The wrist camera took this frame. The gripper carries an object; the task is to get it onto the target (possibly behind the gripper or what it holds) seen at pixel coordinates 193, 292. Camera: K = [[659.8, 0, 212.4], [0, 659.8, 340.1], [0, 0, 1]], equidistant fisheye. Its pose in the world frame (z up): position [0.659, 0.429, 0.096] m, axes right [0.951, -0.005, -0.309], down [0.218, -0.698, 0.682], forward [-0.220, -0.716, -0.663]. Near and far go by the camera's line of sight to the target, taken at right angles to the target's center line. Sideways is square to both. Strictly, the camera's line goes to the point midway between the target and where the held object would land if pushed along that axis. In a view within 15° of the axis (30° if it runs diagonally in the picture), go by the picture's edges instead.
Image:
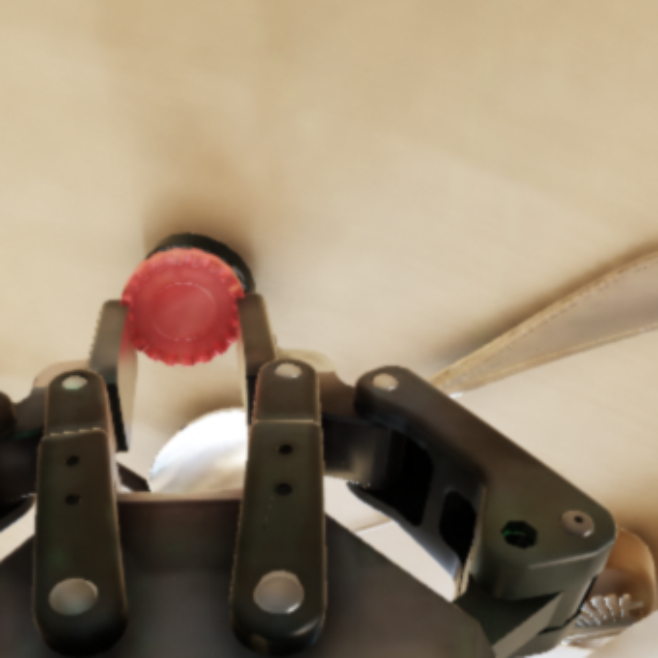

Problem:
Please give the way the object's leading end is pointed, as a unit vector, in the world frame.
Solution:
[-0.35, -0.27, -0.89]

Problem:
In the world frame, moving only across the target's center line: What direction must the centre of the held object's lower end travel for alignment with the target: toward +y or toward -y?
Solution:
-y

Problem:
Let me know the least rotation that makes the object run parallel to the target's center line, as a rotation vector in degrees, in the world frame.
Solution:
[16, -21, 0]

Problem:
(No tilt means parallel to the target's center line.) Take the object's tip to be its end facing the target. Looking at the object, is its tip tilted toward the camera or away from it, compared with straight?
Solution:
away

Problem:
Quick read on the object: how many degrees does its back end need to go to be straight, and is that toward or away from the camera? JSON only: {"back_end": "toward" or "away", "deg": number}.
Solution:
{"back_end": "away", "deg": 23}

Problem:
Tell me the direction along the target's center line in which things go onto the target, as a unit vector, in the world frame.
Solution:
[0.00, 0.00, -1.00]

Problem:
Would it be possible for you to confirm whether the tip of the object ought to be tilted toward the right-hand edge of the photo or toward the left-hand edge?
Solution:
It ought to be tilted toward the right-hand edge.

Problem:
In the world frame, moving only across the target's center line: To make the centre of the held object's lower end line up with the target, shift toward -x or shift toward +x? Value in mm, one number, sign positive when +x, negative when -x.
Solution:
-0.4

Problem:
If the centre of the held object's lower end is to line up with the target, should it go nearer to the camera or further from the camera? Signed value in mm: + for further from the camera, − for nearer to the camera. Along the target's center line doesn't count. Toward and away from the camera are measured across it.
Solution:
+3.6

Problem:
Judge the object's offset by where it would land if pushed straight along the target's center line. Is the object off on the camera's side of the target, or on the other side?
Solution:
the camera's side
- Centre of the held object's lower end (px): [182, 304]
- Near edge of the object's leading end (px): [204, 250]
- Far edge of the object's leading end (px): [162, 354]
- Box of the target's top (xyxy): [139, 243, 250, 335]
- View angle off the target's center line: 45°
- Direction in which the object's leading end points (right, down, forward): [-0.06, -0.50, 0.87]
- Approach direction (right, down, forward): [0.31, -0.68, 0.66]
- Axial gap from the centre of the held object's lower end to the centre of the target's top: 9.3 mm
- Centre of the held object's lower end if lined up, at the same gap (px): [181, 314]
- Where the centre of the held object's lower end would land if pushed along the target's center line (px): [194, 282]
